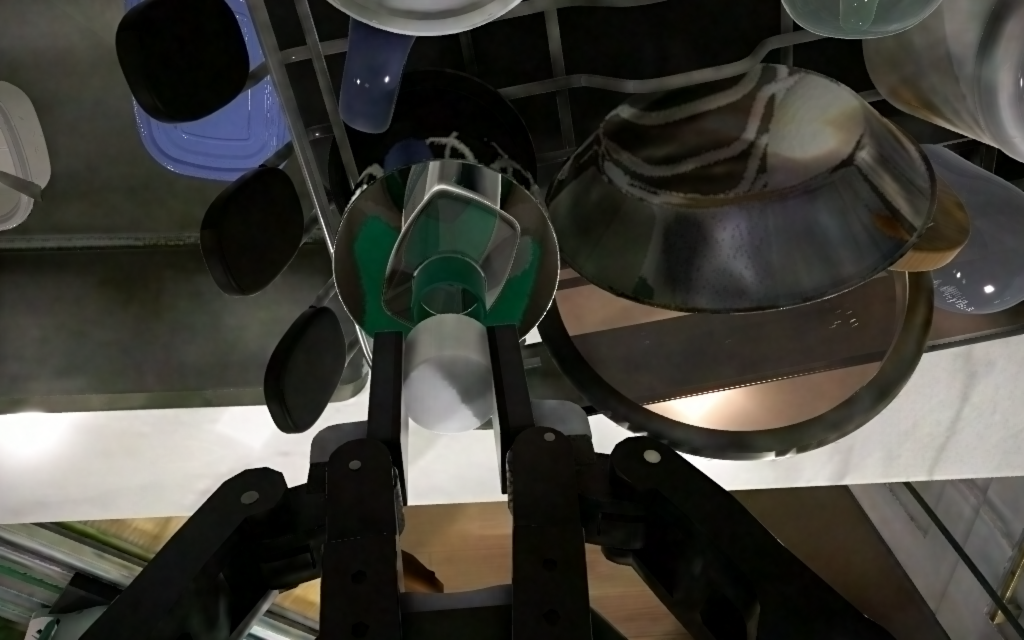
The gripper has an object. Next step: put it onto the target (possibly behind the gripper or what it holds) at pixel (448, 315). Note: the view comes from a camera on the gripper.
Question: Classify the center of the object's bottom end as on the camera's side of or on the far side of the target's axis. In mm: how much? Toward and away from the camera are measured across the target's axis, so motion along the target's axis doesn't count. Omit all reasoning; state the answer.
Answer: Far side, 3.3 mm
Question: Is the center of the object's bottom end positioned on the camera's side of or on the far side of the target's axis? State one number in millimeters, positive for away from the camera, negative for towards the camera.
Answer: 3.3
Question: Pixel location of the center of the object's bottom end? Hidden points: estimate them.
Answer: (449, 353)
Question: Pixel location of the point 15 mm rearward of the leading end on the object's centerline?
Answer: (450, 388)
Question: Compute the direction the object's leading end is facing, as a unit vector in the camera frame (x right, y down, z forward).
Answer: [-0.08, -0.51, 0.86]
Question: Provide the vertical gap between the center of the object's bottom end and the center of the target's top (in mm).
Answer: 13.7 mm
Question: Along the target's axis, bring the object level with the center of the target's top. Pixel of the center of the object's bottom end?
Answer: (449, 326)
